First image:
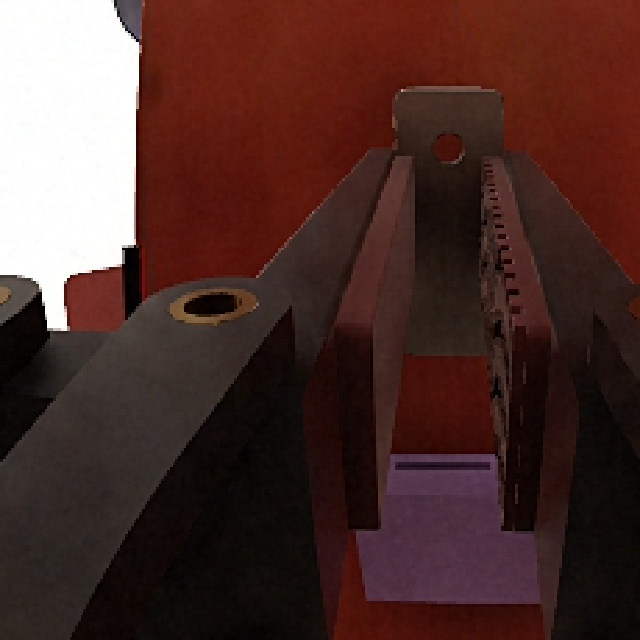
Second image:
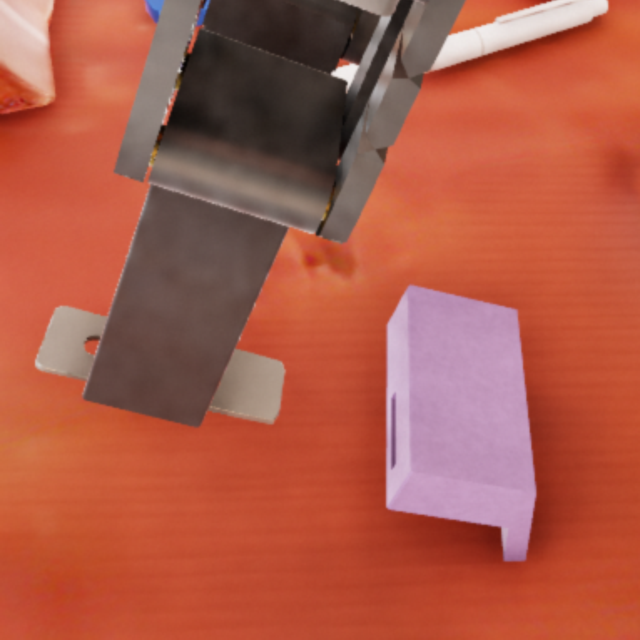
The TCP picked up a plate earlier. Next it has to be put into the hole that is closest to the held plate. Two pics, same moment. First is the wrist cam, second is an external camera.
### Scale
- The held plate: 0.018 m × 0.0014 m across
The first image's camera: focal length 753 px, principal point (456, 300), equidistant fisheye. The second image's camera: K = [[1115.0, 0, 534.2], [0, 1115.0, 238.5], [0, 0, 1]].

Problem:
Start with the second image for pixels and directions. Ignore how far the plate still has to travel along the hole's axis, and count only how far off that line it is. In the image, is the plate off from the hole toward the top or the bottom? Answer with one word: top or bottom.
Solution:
top
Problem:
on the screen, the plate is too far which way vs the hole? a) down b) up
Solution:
b
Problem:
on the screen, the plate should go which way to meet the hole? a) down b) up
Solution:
a
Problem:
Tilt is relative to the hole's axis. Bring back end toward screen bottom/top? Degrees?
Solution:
Toward screen bottom, 3.1°
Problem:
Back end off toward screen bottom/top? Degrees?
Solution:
Toward screen top, 3.1°
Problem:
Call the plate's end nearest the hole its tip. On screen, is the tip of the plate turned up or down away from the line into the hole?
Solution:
down
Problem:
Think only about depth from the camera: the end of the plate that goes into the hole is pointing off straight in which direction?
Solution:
Toward the camera
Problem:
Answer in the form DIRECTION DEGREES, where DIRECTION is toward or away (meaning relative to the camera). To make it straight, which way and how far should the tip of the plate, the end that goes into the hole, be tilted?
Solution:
away 1.7
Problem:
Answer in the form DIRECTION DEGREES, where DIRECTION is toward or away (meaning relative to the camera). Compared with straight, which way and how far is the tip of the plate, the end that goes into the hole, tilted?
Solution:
toward 1.7
